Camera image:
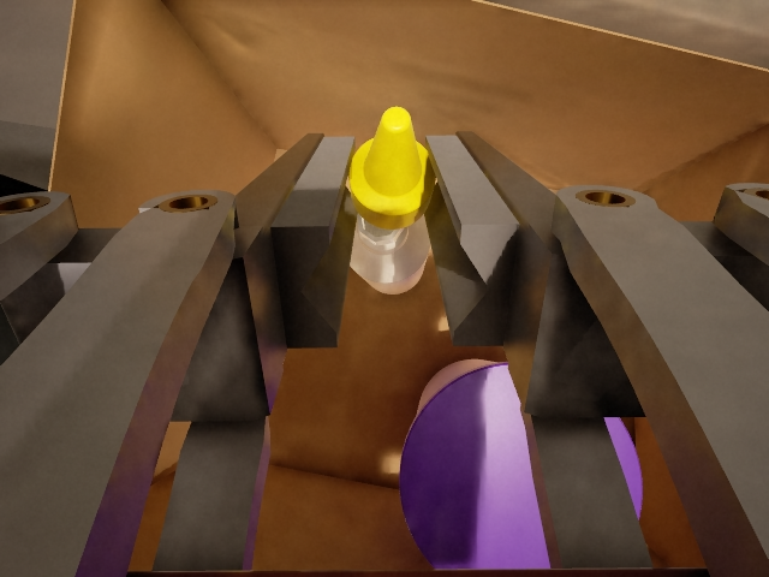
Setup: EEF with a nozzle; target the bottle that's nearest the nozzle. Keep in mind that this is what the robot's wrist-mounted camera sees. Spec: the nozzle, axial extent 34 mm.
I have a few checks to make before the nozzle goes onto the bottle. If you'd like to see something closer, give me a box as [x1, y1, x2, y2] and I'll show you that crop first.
[310, 120, 490, 300]
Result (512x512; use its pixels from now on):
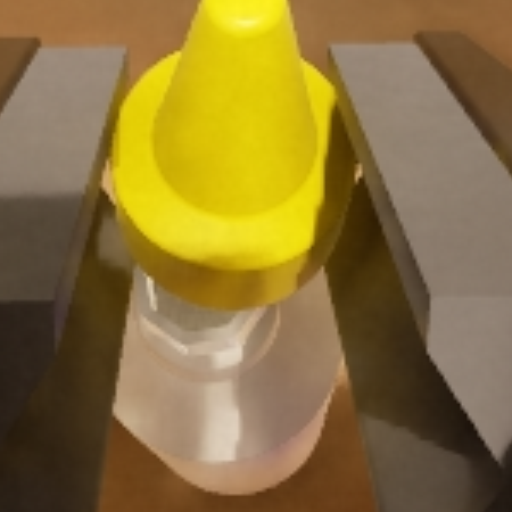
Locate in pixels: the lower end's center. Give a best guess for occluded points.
(230, 205)
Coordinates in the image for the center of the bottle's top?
(199, 278)
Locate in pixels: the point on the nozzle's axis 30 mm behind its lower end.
(243, 27)
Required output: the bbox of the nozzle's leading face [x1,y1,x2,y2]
[117, 100, 343, 313]
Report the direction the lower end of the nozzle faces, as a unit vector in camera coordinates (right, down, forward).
[-0.01, 0.19, 0.98]
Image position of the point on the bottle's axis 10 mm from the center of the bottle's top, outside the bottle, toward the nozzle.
(192, 258)
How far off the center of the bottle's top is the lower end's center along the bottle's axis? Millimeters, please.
Hard to tell from nearly end-on: probably 25 to 41 mm. A side view would settle it.
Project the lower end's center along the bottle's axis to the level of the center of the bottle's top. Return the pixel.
(242, 281)
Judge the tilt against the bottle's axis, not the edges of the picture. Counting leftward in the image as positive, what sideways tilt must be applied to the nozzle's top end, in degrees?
4°
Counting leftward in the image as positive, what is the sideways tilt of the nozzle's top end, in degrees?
-4°
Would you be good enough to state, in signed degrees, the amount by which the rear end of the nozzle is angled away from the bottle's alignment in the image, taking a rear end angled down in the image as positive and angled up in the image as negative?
-7°
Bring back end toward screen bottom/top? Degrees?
Toward screen bottom, 7°
